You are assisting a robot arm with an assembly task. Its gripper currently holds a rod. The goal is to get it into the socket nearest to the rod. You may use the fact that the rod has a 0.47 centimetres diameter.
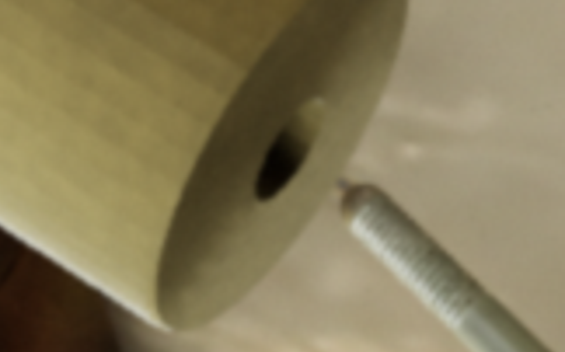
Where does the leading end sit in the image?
(350,194)

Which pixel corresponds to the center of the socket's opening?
(290,150)

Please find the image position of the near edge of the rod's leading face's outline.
(342,188)

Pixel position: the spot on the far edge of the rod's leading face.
(357,199)

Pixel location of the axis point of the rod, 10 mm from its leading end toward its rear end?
(427,269)

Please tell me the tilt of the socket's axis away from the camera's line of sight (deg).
73

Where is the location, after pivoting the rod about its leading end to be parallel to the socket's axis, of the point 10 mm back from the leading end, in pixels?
(444,253)

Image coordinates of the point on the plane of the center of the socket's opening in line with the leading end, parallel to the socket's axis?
(298,162)

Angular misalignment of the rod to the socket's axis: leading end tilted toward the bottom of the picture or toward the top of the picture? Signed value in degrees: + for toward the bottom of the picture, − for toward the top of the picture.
-11

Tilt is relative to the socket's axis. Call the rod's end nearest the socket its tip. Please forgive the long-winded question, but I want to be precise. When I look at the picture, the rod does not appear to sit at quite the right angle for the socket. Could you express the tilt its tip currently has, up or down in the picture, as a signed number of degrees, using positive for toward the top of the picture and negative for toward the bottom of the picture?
+11°

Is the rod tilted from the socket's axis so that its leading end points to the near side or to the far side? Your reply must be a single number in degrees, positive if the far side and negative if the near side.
9

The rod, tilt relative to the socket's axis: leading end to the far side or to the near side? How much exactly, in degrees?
9 degrees to the far side

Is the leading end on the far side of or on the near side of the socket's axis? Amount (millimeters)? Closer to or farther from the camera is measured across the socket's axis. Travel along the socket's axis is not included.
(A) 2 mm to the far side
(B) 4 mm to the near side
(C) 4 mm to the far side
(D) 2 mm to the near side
C

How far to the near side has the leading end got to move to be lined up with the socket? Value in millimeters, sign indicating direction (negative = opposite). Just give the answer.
4
